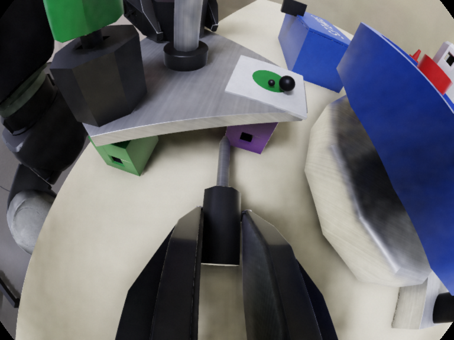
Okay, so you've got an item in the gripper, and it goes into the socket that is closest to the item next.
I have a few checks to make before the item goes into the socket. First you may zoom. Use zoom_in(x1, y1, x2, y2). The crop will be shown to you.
zoom_in(180, 80, 300, 200)
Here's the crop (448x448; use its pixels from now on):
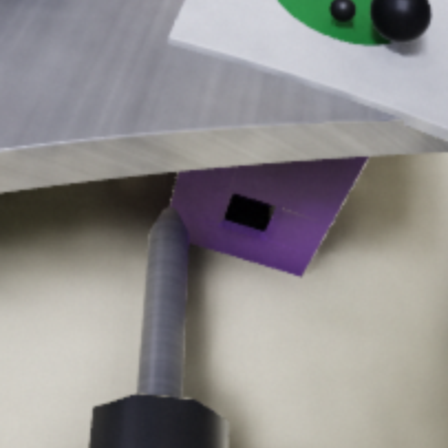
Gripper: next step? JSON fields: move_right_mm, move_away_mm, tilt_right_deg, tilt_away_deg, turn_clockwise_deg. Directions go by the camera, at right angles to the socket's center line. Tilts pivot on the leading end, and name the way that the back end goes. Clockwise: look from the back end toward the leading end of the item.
{"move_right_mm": 10.2, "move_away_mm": 4.3, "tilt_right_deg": -11, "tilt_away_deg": 2, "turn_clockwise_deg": 0}
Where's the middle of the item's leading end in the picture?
(170,211)
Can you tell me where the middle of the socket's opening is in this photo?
(248,215)
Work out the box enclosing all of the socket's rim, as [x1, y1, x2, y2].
[223, 195, 275, 235]
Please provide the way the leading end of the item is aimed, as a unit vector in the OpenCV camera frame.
[0.04, -0.86, 0.51]
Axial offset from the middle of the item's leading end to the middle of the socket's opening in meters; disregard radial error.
0.0065 m
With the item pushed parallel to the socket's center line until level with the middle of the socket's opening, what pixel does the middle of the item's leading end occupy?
(182,175)
